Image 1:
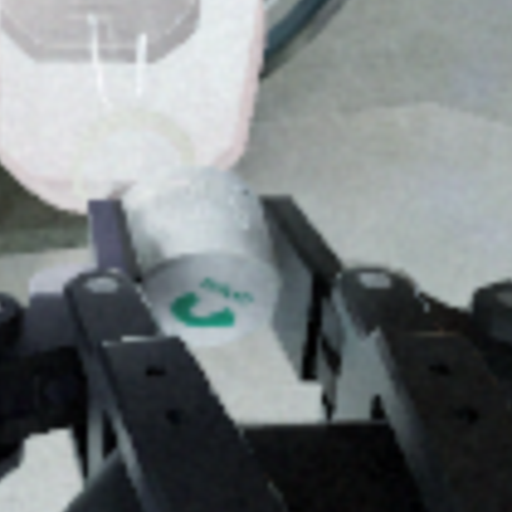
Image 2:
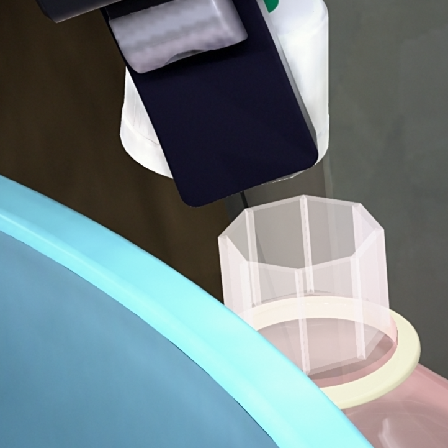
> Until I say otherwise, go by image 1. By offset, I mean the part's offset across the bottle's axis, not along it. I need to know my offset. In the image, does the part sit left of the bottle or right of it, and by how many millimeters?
Right of it, 9 mm

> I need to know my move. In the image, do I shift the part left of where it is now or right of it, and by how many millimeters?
Left of it, 9 mm

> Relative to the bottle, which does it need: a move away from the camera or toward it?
away

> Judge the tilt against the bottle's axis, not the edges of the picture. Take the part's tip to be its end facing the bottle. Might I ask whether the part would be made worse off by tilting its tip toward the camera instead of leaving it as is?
Yes

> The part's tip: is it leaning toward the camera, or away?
toward
